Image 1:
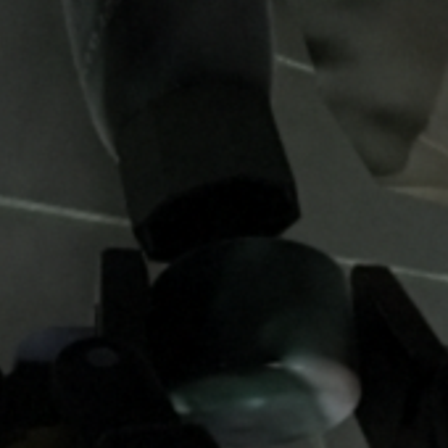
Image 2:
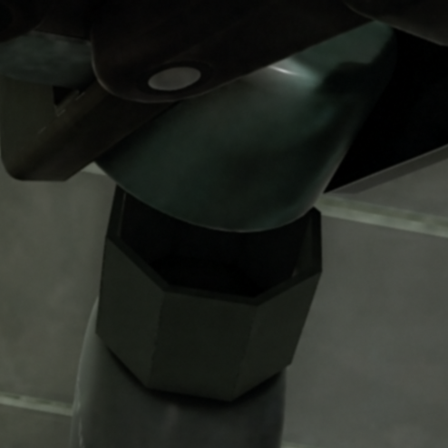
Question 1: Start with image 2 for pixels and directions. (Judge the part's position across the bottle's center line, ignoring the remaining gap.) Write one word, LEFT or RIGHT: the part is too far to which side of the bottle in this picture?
LEFT
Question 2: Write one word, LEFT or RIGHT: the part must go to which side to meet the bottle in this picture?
RIGHT
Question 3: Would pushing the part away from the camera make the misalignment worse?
Yes
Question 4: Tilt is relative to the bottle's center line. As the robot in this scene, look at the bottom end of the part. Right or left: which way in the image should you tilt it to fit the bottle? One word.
right
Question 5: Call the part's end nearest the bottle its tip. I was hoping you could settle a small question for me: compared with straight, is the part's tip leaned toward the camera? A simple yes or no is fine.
Yes
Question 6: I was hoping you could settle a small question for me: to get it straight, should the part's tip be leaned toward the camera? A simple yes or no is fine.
No
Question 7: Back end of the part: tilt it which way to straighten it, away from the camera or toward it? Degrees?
Toward the camera, 2°
